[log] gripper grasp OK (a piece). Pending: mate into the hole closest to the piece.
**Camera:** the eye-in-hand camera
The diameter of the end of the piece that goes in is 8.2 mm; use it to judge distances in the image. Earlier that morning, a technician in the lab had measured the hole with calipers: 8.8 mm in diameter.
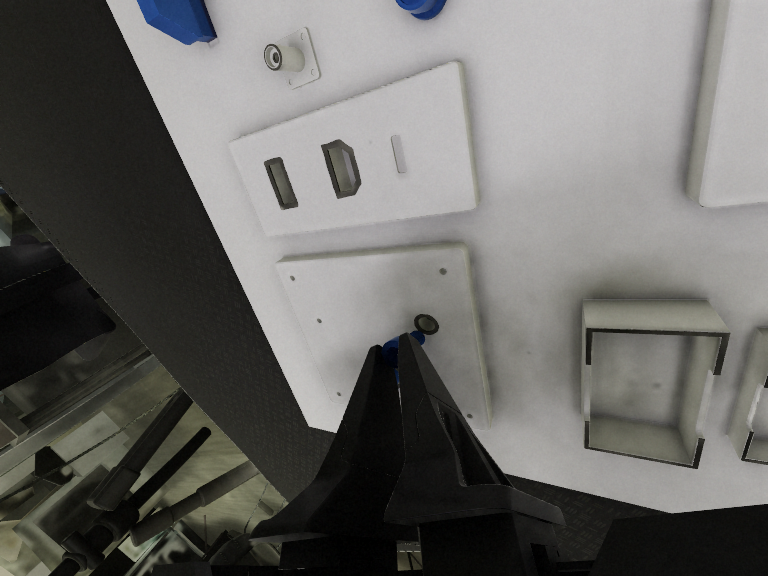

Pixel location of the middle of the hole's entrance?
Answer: [426, 324]
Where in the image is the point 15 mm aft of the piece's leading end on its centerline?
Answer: [405, 346]
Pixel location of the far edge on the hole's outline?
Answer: [422, 330]
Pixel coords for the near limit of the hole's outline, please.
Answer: [429, 318]
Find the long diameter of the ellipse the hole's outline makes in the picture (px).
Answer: 18
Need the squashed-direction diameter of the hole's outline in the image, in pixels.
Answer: 13
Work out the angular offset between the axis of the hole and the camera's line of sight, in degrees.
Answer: 40
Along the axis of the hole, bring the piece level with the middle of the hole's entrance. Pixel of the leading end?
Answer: [419, 335]
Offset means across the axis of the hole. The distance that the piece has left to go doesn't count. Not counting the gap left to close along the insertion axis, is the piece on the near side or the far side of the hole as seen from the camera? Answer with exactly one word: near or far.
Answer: far
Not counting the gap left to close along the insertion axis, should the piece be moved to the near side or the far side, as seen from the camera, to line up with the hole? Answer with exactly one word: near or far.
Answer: near
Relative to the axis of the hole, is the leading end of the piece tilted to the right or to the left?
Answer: Right
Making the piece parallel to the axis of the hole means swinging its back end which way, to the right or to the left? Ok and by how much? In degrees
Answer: 11° right
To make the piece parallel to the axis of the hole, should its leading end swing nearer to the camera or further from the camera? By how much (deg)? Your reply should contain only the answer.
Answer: 18° nearer
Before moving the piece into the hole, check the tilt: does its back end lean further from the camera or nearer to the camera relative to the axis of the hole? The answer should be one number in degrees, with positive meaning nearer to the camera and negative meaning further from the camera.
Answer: 18
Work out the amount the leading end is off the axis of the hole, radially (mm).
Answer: 8.9
